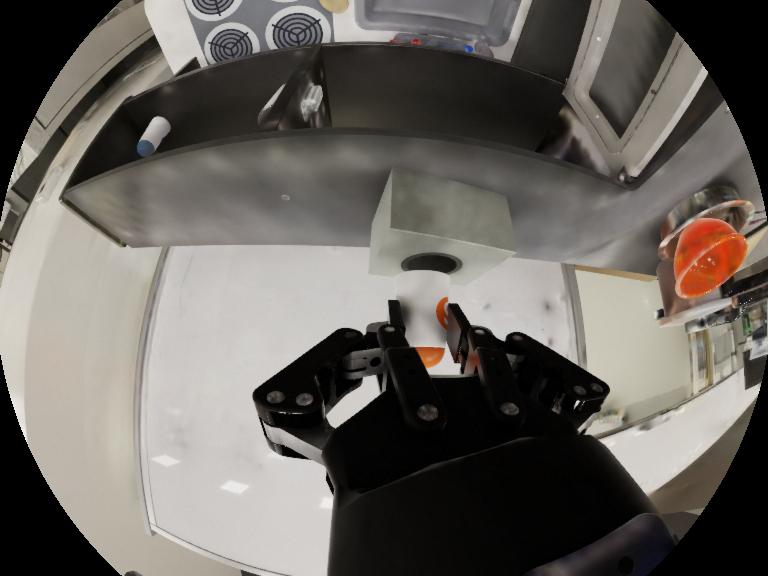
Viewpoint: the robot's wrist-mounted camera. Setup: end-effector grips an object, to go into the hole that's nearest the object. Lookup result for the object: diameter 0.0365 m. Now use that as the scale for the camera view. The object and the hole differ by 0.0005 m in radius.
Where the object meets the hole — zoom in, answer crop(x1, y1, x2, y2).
crop(300, 200, 490, 390)
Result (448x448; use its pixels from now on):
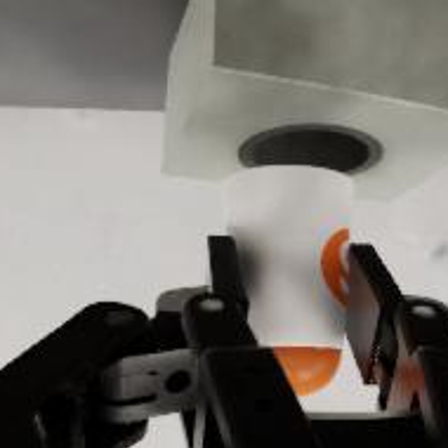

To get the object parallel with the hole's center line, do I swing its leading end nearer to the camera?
no

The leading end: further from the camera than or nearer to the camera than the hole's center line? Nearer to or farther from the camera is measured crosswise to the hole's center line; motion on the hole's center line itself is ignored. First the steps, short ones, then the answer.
Leading end at [288, 185], hole at [310, 155]
Gap along the axis ≈ 17.3 mm
Pushed straight in, it lands at [287, 129]
Its miss has a component of 26.8 px nearer to the camera
Scale that way ≈ 1.36 px/mm
Offset = 26.8 / 1.36 = 19.7 mm
Answer: nearer
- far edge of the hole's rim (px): [310, 177]
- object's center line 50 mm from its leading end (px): [285, 369]
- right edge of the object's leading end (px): [354, 185]
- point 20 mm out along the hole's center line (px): [311, 216]
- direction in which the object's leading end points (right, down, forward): [0.04, -0.97, 0.25]
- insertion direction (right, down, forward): [0.04, -0.95, 0.31]
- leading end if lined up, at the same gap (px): [311, 208]
